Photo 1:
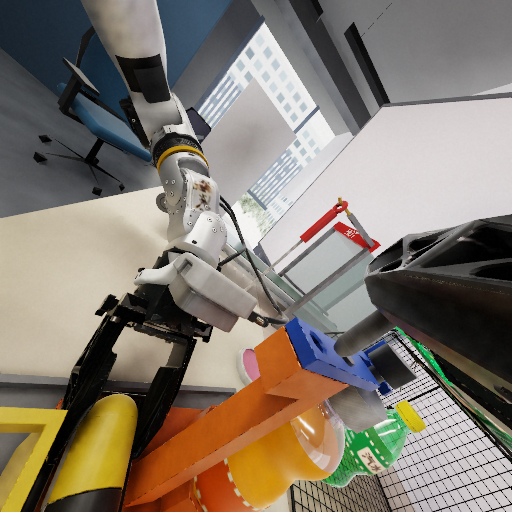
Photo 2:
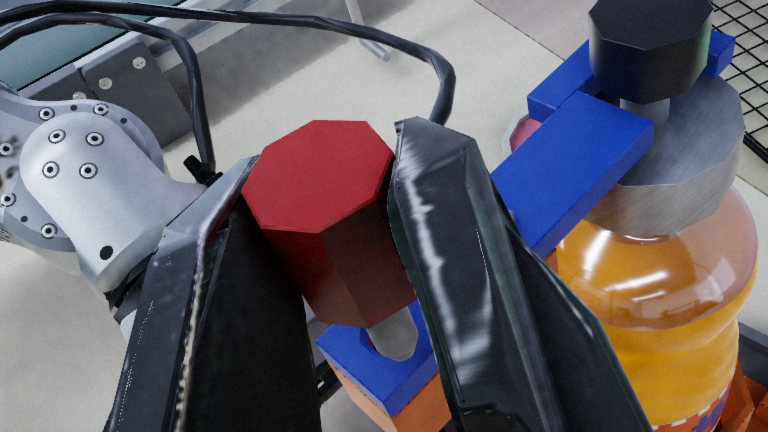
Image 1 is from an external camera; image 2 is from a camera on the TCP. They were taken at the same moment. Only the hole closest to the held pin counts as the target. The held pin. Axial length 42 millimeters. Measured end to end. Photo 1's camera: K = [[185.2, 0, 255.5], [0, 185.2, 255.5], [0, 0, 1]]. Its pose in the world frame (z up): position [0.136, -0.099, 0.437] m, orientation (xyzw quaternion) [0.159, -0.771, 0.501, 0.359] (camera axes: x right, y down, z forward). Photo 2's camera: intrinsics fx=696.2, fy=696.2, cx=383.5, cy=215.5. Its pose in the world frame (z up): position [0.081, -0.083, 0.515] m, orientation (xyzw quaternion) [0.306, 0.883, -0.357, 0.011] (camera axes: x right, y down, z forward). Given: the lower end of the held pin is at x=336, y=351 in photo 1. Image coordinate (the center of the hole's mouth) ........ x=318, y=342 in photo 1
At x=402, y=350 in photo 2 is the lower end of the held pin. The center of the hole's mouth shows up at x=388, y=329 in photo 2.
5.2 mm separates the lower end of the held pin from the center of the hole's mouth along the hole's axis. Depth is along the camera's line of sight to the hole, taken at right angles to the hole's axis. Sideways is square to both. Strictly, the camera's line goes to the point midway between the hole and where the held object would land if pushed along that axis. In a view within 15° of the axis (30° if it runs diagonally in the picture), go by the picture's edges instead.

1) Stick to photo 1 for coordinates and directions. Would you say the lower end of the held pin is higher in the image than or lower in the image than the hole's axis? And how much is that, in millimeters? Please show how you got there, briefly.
Leading end at x=336, y=351, hole at x=318, y=342
Gap along the axis ≈ 5.2 mm
Pushed straight in, it lands at x=325, y=359
Its miss has a component of 18.3 px toward the bottom of the picture
Scale that way ≈ 3.03 px/mm
Offset = 18.3 / 3.03 = 6.0 mm
So: 6.0 mm lower
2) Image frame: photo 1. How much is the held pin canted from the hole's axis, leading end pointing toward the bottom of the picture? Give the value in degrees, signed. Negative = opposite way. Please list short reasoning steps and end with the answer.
Leading end at x=336, y=351
10 mm back along its center line: x=360, y=336
If it were straight, that would be at x=360, y=336
The difference has a component of 0.7 px toward the top of the picture
At about 3.48 px/mm, that's 0.7 / 3.48 = 0.2 mm
Its back end leans asin(0.2 / 10) = 1° that way, so its leading end points toward the bottom of the picture
So: 1
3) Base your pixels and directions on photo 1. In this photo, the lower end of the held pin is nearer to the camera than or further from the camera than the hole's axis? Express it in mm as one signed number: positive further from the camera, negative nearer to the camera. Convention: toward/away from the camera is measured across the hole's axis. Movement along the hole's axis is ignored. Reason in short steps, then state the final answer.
Photo 1: leading end at x=336, y=351, hole at x=318, y=342
Photo 2: leading end at x=402, y=350, hole at x=388, y=329
Let g be the gap along the axis, d the offset away from photo 1's camera, and s the offset downward in photo 1
s ≈ 6.0 mm
In photo 1 it looks 3.6 mm out along the axis: 0.96 g + 0.27 d - 0.01 s = 3.6
In photo 2 it looks 0.5 mm across the axis (right is positive): 0.71 d + 0.71 s = 0.5
Solving: g = 5.3 mm, d = -5.3 mm
So: -5.3
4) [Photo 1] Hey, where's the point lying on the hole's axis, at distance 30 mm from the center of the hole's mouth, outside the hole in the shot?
x=382, y=297
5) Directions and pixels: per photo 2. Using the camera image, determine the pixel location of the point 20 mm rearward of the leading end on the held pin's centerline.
x=367, y=279
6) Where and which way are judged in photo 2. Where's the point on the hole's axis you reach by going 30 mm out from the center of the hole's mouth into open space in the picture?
x=338, y=221
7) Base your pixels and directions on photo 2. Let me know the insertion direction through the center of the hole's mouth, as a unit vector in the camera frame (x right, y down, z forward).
[0.24, 0.62, 0.75]
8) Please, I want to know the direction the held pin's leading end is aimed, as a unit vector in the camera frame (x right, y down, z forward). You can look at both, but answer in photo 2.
[0.26, 0.63, 0.73]
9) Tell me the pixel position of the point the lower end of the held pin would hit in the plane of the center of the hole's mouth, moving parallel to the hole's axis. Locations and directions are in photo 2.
x=409, y=365
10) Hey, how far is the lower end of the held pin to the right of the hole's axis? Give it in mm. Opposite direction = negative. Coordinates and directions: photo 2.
0.6
